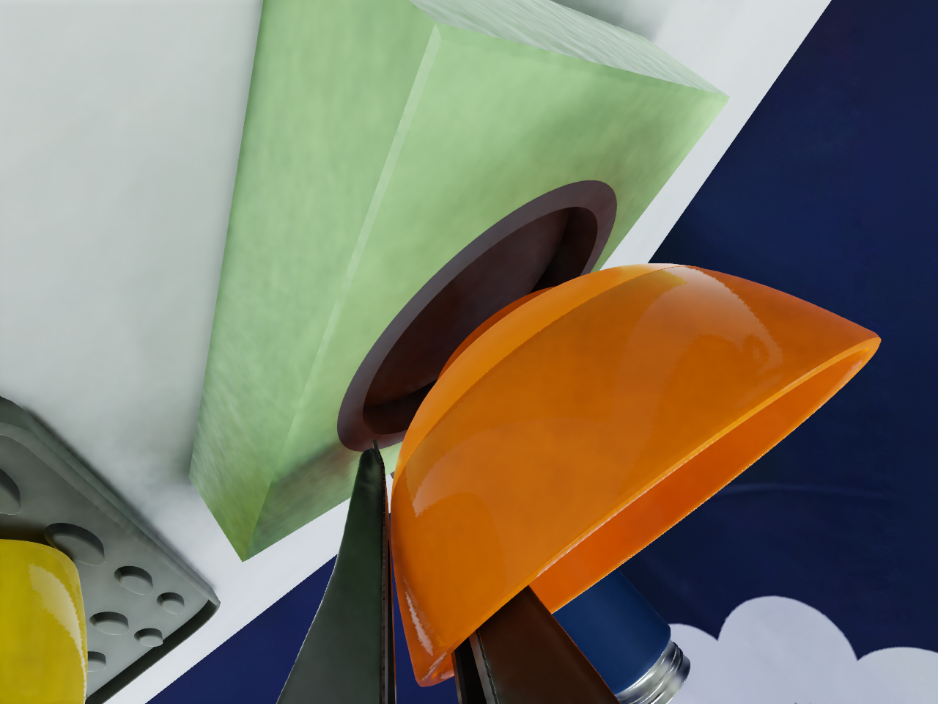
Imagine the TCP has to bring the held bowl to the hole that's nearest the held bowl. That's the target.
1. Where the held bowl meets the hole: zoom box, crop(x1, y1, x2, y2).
crop(250, 90, 780, 620)
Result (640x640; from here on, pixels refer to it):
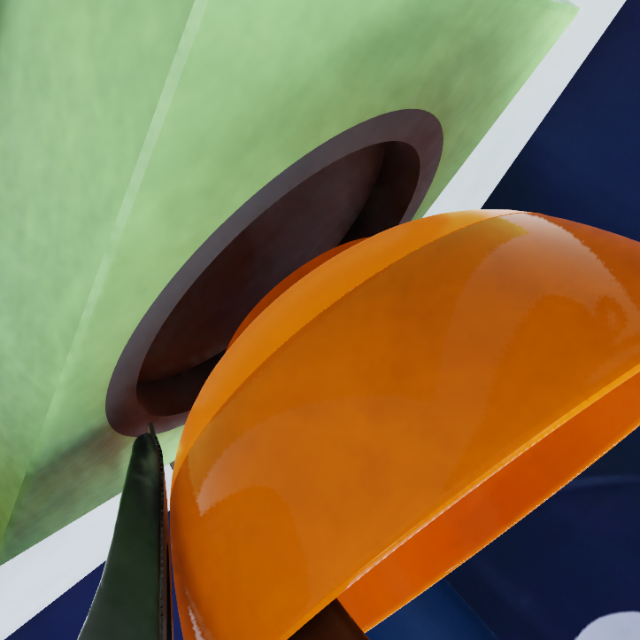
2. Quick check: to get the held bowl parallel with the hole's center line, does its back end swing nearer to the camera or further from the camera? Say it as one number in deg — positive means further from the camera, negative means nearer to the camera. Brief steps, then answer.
If it were straight, the held bowl would be seen about 77° from end-on
It's seen about 64° from end-on
Its back end leans 77 - 64 = 13° nearer to the camera, so its leading end points further from the camera
Answer: 13
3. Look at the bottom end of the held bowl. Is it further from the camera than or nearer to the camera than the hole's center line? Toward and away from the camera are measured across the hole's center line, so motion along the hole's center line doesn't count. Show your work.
Leading end at (320, 324), hole at (287, 292)
Gap along the axis ≈ 9.8 mm
Pushed straight in, it lands at (292, 295)
Its miss has a component of 5.2 px further from the camera
Scale that way ≈ 1.28 px/mm
Offset = 5.2 / 1.28 = 4.1 mm
Answer: Further
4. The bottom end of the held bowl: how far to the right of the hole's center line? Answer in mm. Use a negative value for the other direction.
0.4
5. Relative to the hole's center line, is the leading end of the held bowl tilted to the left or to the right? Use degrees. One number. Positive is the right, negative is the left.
5
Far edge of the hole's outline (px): (317, 323)
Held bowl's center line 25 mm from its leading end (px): (387, 408)
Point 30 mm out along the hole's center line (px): (379, 388)
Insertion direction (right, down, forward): [-0.65, -0.70, 0.30]
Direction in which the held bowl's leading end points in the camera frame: [-0.52, -0.70, 0.49]
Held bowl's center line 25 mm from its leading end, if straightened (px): (397, 404)
